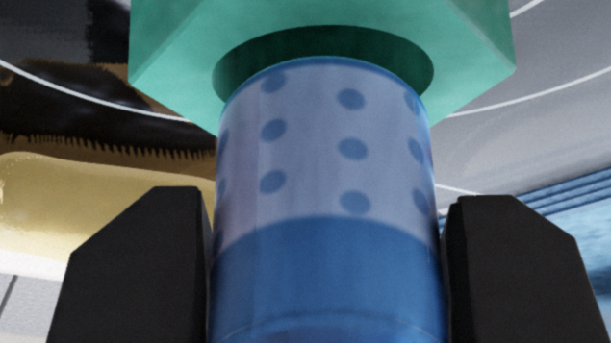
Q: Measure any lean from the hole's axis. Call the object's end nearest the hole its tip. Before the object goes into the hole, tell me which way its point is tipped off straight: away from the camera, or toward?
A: Away
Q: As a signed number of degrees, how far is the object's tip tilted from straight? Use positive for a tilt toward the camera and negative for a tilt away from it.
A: -16°
